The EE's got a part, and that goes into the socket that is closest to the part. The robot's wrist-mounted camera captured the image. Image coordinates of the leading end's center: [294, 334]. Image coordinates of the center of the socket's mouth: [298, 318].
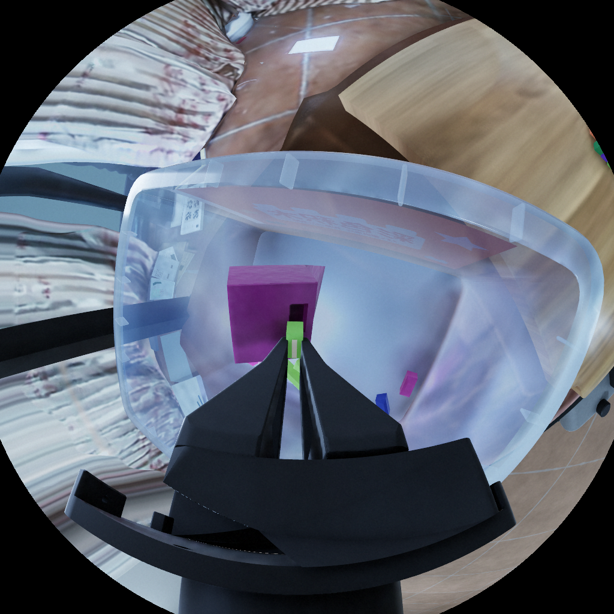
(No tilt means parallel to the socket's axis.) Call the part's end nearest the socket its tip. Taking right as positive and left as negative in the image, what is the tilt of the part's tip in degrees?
13°
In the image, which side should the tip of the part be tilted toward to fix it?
Left
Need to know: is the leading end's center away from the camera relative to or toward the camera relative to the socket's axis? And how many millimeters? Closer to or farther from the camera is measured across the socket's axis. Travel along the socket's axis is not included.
5.7 mm away
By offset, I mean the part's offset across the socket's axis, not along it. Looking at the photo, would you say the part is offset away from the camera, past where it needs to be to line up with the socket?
Yes
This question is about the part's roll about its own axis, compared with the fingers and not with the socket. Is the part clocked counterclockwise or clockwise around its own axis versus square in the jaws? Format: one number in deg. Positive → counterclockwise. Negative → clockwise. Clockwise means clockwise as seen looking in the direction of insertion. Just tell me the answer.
1
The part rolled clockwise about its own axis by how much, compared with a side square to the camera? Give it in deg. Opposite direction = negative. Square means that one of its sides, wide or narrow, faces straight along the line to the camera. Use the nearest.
-1
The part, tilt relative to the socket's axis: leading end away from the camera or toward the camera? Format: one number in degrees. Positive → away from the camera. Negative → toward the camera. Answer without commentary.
4
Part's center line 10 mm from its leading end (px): [294, 346]
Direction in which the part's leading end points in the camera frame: [-0.02, -0.50, 0.87]
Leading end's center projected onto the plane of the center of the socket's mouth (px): [293, 330]
